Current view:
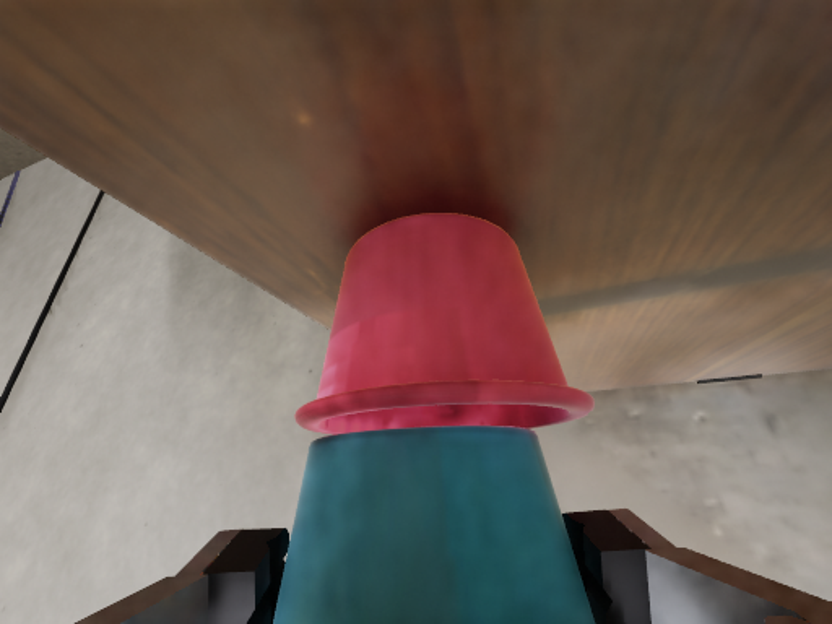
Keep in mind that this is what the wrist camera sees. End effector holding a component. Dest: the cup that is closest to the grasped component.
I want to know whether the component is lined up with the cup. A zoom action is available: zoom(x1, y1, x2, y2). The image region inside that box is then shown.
zoom(260, 164, 720, 624)
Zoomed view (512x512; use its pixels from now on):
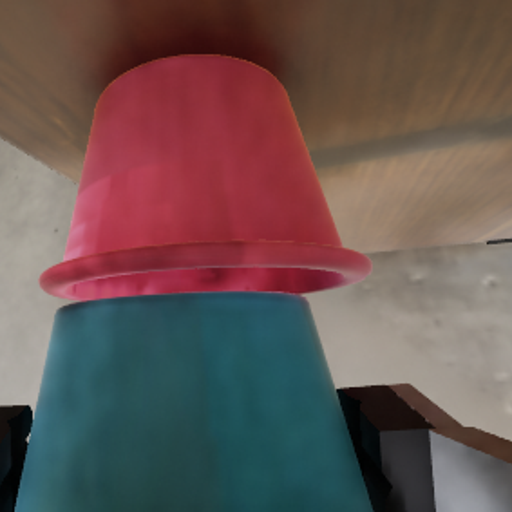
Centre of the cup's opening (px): [202, 290]
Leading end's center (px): [181, 304]
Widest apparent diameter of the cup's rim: 280 px
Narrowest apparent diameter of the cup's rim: 33 px
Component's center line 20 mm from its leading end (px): [186, 404]
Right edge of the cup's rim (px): [336, 284]
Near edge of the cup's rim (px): [206, 268]
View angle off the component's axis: 85.9°
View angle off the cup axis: 83.9°
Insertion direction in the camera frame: [-0.04, -0.91, 0.42]
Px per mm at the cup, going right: 4.4
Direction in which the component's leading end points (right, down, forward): [-0.04, -0.91, 0.41]
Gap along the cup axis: 2.4 mm
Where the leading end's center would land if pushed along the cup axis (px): [181, 293]
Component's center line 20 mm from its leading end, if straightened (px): [185, 404]
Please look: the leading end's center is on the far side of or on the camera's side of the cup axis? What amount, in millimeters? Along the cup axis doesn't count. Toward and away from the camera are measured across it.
Hard to tell from this view: probably between 9.0 mm to the camera's side and 7.0 mm to the far side. I'd look again from closer, or from another side.
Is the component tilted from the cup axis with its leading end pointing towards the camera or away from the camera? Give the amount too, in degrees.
0.3° towards
